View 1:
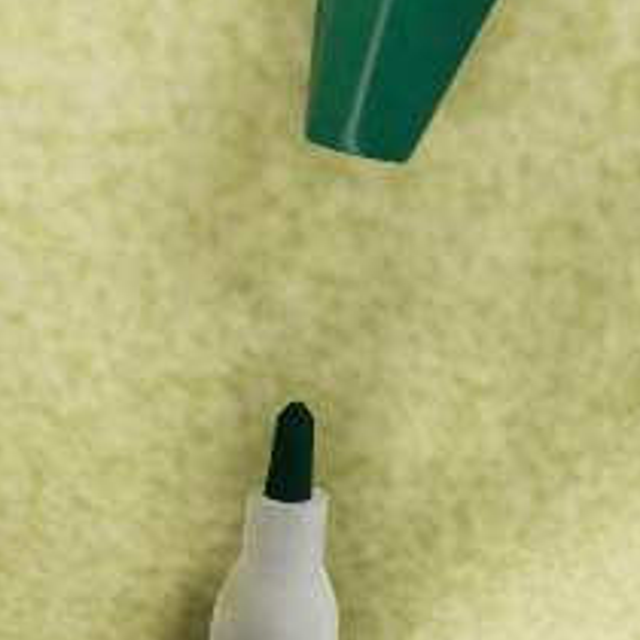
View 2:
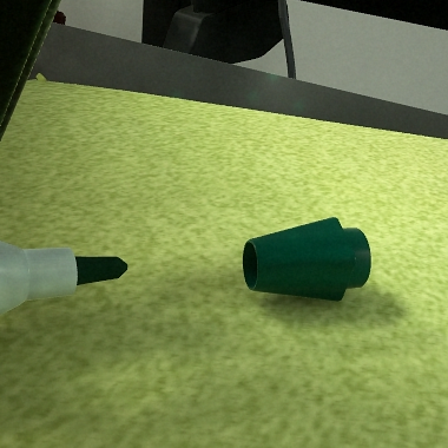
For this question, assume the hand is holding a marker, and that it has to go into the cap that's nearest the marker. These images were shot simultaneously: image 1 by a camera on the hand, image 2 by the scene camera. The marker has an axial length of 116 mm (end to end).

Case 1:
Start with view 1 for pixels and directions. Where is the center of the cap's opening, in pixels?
(355, 150)
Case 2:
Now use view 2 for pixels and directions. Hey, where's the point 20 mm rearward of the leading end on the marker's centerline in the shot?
(28, 274)
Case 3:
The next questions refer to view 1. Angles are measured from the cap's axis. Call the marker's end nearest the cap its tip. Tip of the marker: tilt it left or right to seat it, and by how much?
Right by 11°
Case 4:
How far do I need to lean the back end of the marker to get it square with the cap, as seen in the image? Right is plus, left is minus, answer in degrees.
-11°
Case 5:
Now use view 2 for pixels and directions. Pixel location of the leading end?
(126, 266)
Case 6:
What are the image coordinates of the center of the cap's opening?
(250, 265)
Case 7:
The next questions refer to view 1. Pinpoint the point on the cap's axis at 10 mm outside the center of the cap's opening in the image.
(327, 241)
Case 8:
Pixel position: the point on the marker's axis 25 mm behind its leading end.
(278, 586)
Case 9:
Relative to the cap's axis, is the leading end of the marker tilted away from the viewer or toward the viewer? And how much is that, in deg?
away, 1°
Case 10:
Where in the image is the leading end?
(297, 402)
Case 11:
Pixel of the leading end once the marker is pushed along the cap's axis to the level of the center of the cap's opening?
(374, 156)
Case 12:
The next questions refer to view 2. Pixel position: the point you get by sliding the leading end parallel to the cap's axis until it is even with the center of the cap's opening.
(253, 258)
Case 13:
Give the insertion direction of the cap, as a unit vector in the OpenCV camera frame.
[0.89, -0.04, 0.46]
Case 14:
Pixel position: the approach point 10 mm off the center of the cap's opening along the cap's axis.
(208, 268)
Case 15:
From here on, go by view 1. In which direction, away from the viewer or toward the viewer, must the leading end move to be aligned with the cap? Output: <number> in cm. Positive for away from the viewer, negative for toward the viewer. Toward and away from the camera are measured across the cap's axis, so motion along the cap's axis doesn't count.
0.19
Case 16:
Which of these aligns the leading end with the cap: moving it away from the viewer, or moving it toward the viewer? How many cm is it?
away, 0.19 cm
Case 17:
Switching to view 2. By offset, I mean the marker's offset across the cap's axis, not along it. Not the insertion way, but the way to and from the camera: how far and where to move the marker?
2.5 mm farther from the camera
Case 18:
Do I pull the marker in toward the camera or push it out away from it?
Push it out away from the camera, 2.5 mm.
